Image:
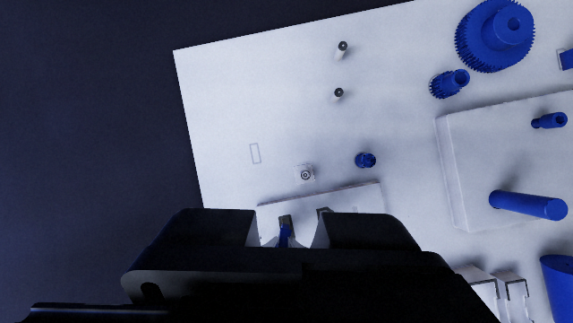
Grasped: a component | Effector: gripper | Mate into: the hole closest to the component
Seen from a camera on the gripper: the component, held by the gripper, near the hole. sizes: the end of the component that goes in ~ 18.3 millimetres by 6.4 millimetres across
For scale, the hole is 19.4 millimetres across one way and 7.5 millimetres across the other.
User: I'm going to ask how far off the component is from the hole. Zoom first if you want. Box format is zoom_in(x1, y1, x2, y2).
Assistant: zoom_in(240, 180, 340, 280)
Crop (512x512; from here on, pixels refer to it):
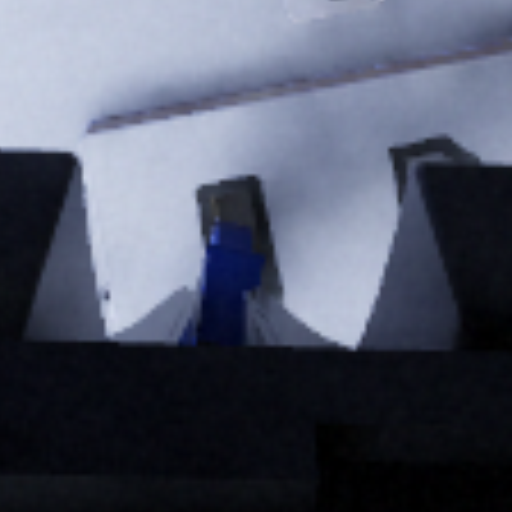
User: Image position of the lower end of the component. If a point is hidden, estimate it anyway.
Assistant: (221, 269)
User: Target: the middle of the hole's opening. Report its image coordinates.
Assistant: (239, 247)
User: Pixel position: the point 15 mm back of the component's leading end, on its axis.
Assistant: (219, 324)
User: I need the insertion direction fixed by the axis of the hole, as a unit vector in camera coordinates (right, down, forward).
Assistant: [0.01, -0.01, 1.00]
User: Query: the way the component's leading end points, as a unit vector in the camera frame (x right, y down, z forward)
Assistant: [0.01, -0.21, 0.98]
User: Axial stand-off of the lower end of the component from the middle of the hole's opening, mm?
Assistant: 3 mm
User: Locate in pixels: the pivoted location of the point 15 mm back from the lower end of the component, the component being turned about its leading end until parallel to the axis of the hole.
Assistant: (219, 306)
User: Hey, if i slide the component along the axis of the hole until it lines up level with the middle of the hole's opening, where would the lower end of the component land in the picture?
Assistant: (222, 262)
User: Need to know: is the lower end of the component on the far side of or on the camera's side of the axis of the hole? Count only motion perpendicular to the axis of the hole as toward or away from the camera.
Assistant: far side
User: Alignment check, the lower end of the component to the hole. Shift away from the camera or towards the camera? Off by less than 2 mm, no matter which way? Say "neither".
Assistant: towards
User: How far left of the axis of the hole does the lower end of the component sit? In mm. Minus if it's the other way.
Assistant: +3
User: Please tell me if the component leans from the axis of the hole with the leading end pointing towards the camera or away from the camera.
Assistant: towards
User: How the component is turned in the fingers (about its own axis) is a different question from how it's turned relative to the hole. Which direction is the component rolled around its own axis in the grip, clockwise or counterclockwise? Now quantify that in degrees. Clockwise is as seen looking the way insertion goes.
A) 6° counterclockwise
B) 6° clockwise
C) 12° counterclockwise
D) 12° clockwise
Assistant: D
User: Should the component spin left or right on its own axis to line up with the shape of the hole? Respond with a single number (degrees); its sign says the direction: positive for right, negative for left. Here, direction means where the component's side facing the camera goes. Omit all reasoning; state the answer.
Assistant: -25
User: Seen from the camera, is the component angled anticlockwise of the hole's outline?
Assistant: No
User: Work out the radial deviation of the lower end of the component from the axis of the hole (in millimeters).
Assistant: 4 mm
